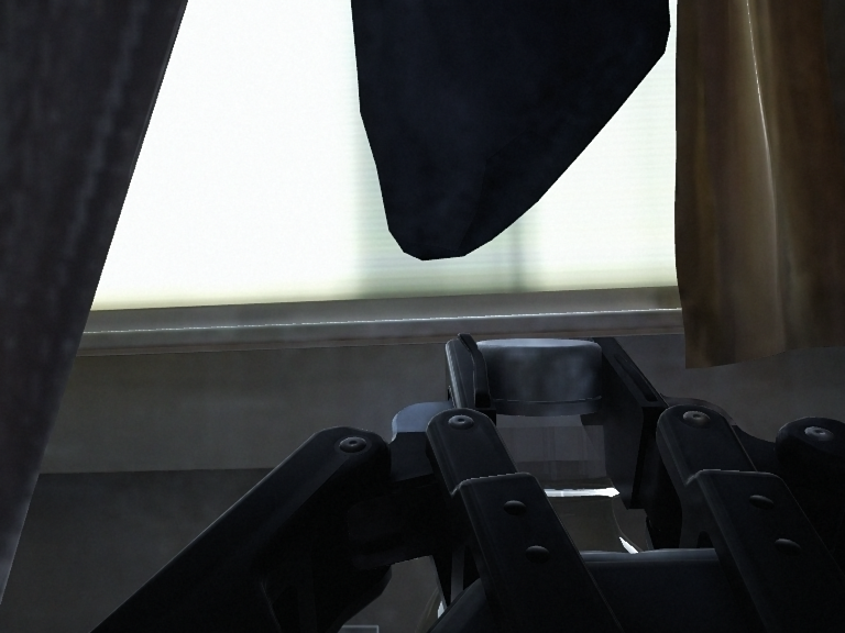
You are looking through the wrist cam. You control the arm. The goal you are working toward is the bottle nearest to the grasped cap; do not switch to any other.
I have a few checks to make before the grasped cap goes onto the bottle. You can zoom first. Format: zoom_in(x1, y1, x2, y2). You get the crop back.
zoom_in(410, 300, 640, 530)
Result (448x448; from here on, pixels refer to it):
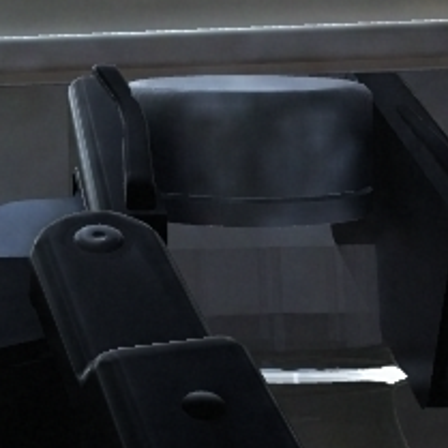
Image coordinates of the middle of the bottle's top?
(267, 246)
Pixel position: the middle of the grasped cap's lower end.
(243, 207)
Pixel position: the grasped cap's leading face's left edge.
(117, 205)
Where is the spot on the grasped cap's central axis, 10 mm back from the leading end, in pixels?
(243, 119)
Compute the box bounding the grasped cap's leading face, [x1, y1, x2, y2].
[117, 189, 374, 228]
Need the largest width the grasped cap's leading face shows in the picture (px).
256
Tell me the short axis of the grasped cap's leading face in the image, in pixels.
39
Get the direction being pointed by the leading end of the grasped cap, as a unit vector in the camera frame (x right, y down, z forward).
[0.01, 1.00, 0.03]
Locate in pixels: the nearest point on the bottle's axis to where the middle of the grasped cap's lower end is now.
(266, 205)
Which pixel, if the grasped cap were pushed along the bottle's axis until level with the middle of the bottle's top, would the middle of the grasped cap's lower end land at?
(245, 247)
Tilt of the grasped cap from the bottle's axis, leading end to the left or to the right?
Left
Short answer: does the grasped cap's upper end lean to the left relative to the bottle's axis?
No
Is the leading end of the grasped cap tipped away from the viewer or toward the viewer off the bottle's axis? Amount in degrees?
10.5° away
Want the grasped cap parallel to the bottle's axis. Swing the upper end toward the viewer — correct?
No
